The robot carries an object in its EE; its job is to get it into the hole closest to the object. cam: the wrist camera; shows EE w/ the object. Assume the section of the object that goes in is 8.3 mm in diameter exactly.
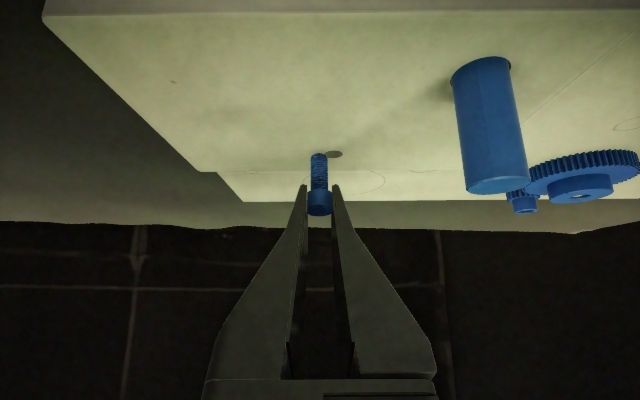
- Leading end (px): (319, 158)
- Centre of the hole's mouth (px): (333, 154)
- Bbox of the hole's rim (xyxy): [324, 150, 342, 158]
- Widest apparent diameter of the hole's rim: 18 px
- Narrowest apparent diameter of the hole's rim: 7 px
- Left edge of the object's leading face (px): (310, 158)
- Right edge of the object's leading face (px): (327, 157)
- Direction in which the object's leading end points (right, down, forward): [-0.02, -0.89, 0.46]
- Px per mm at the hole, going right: 2.0
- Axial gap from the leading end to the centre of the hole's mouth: 2 mm
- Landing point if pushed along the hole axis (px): (319, 153)
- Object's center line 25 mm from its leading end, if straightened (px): (319, 207)
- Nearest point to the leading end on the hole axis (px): (333, 158)

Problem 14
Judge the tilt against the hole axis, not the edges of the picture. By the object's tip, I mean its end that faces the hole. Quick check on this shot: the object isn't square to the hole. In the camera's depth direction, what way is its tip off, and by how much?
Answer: Away from the camera, 12°

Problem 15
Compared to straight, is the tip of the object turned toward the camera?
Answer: No

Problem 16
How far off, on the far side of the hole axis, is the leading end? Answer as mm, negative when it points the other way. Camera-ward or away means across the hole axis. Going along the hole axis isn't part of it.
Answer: -1

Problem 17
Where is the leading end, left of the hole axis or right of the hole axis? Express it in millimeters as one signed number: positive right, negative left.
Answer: -7

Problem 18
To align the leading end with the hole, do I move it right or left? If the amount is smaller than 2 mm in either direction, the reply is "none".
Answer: Right
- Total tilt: 12 degrees
